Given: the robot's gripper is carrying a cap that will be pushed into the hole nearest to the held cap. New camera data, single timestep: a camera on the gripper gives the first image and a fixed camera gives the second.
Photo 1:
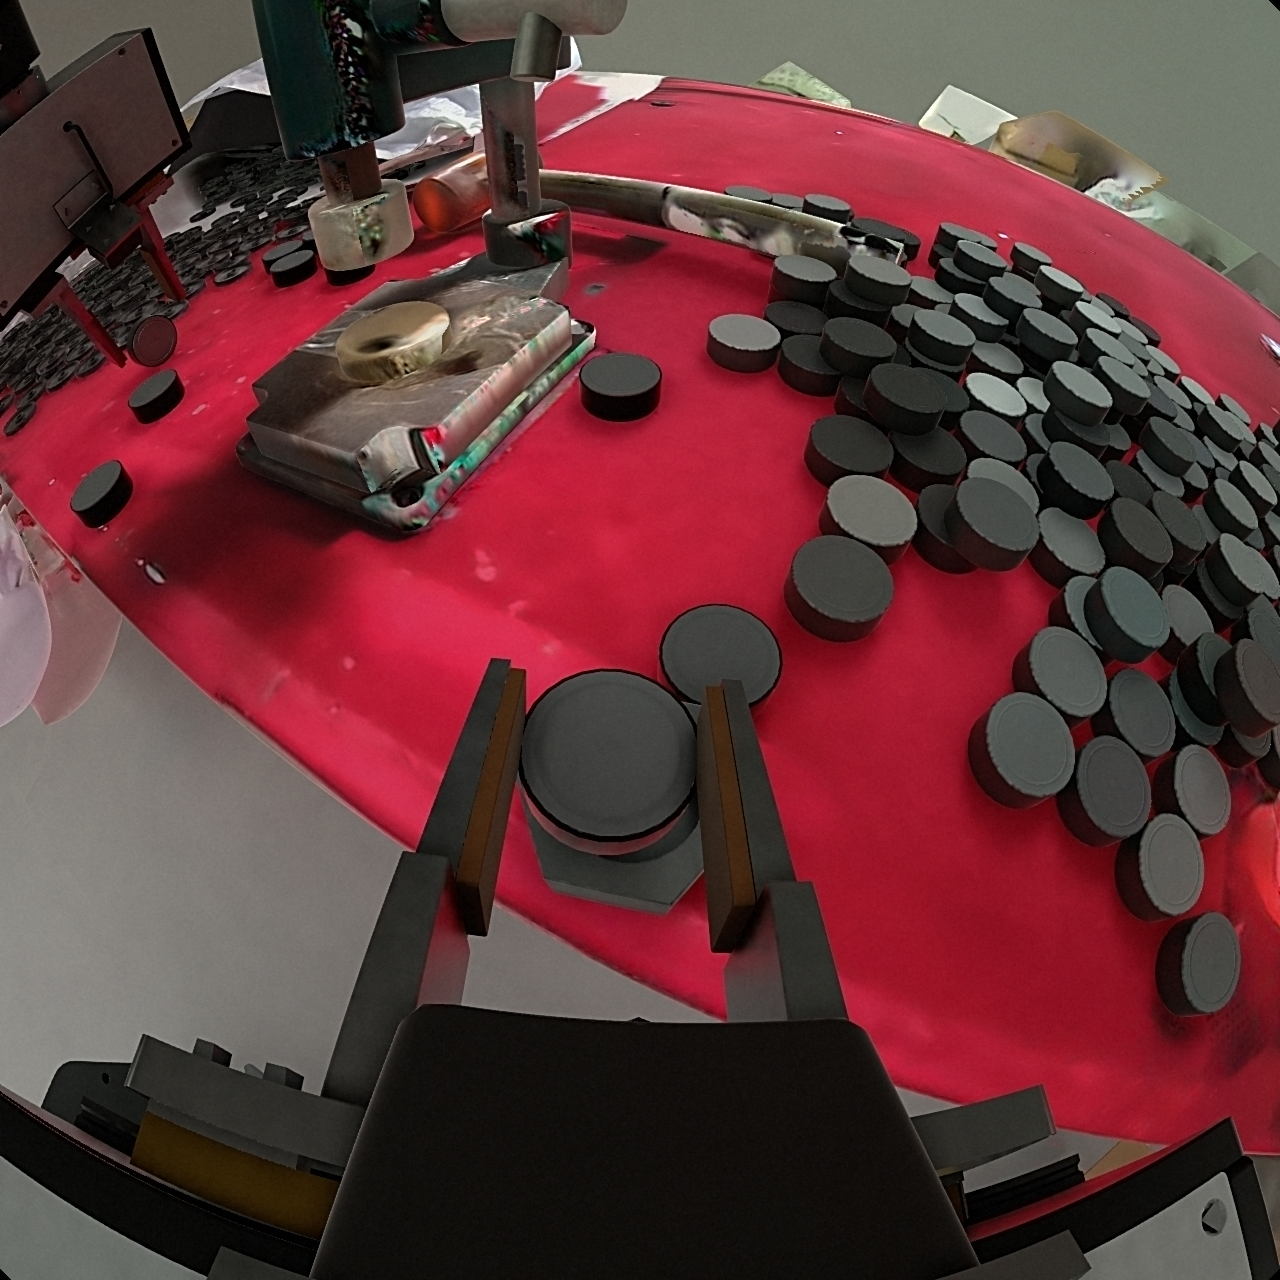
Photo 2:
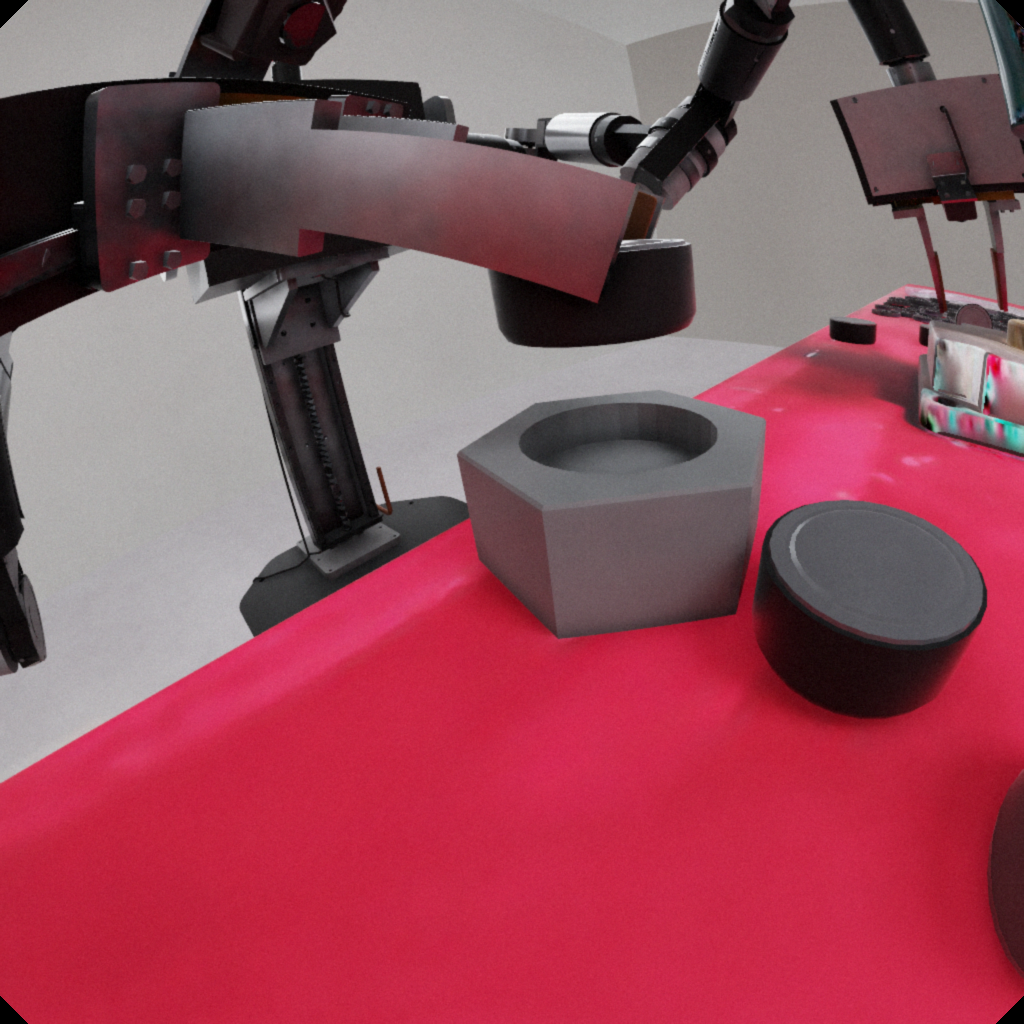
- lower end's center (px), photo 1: (606, 774)
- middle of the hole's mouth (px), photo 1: (630, 788)
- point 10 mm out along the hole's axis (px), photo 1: (630, 774)
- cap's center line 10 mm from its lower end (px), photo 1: (609, 757)
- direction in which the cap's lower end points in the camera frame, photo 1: [-0.10, 0.52, 0.85]
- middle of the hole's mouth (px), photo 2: (618, 431)
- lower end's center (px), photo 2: (598, 323)
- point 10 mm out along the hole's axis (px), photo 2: (614, 376)
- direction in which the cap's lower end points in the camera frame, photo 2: [0.17, 0.83, 0.53]
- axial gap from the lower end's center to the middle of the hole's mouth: 19 mm
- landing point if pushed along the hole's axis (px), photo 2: (606, 422)
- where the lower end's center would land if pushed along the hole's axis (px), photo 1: (608, 799)
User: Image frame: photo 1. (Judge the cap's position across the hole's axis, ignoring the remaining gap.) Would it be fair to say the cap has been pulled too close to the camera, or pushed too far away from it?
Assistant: pulled
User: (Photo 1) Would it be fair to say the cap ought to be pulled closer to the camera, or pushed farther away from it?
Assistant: pushed
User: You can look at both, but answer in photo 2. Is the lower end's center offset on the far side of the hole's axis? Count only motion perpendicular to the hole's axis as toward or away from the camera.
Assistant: yes
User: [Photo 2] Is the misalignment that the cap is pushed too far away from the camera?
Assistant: Yes
